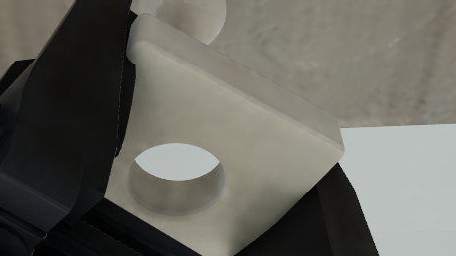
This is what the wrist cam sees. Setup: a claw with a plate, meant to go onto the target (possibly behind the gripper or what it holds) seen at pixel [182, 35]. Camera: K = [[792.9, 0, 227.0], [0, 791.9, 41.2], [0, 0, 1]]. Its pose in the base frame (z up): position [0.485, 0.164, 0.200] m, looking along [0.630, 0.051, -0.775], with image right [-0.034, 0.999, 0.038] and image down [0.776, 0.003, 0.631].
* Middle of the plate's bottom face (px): (179, 145)
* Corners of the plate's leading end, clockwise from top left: (142, 6), (343, 113), (208, 254), (22, 175)
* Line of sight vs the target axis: 39 deg
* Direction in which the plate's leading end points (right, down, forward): [-0.03, -0.56, 0.83]
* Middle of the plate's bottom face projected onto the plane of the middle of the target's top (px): (180, 35)
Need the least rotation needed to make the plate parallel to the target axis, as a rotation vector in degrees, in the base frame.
[-1, 5, 0]
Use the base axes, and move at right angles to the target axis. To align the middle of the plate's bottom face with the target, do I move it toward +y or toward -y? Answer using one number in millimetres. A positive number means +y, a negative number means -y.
1
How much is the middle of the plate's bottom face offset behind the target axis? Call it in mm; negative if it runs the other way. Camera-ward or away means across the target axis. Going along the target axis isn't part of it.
0
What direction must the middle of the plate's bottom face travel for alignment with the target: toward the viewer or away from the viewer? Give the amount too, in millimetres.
0 mm
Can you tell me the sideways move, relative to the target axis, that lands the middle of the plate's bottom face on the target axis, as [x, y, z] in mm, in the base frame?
[0.0, 0.5, 0.0]
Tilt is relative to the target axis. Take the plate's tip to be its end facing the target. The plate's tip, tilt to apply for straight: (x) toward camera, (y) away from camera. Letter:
x
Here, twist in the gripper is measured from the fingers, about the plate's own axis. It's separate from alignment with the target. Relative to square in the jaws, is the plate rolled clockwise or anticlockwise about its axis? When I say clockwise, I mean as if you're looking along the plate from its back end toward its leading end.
Anticlockwise
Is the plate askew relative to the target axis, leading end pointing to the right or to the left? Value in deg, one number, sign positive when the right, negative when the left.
1
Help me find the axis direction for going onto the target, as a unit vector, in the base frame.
[0.00, 0.00, -1.00]
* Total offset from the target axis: 1 mm
